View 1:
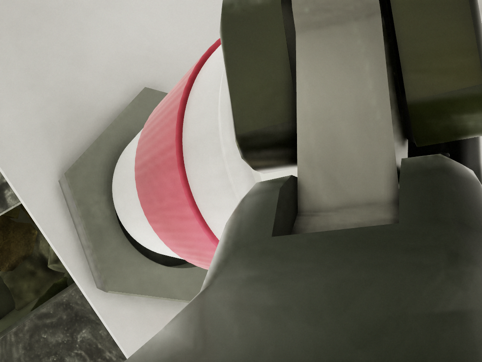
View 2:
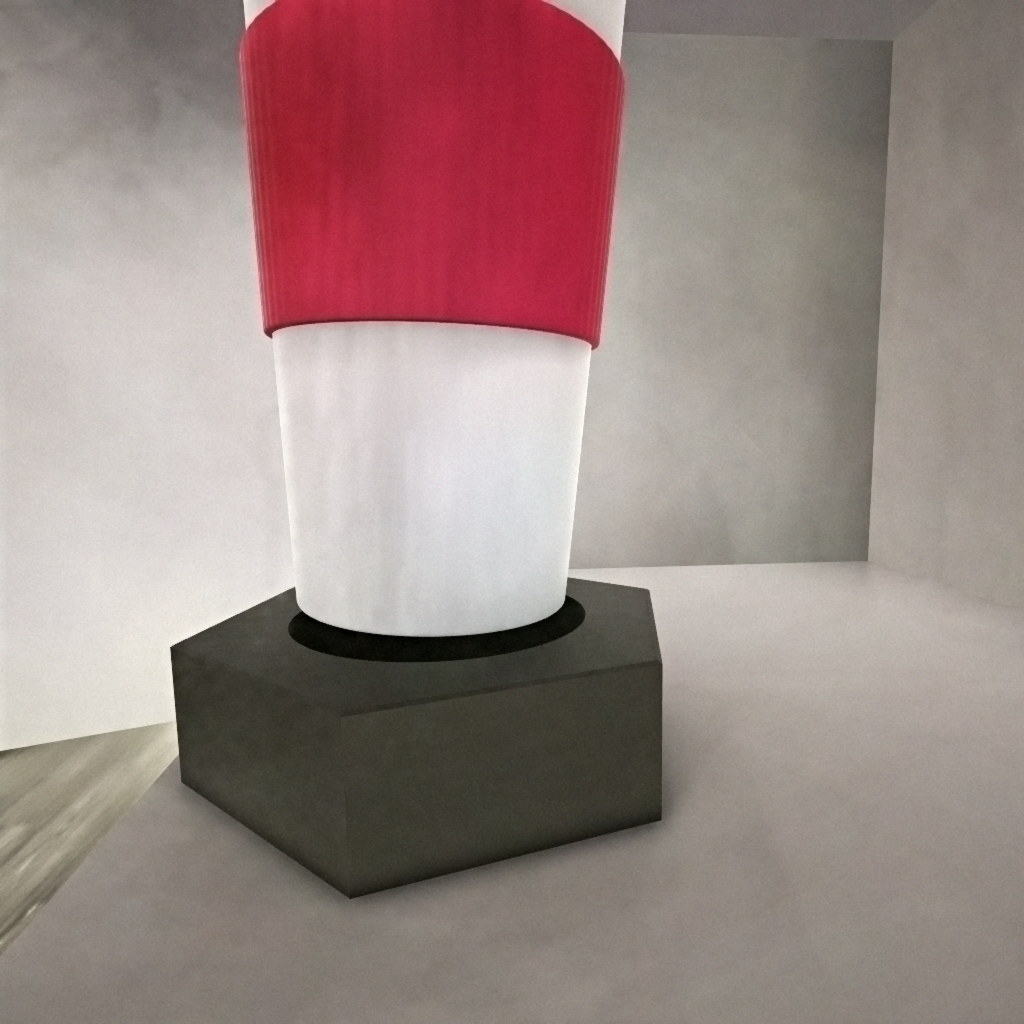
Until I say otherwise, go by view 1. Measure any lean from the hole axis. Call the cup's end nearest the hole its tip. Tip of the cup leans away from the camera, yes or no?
No

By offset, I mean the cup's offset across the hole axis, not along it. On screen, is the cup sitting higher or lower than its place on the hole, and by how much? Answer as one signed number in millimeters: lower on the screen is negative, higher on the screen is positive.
+5.0 mm

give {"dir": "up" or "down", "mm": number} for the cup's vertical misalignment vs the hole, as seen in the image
{"dir": "up", "mm": 5.0}

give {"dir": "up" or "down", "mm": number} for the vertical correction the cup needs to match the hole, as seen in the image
{"dir": "down", "mm": 5.0}

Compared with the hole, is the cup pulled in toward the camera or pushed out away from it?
Pulled in

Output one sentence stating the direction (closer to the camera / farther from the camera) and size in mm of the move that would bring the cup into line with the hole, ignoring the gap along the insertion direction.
Move it 3.2 mm farther from the camera.
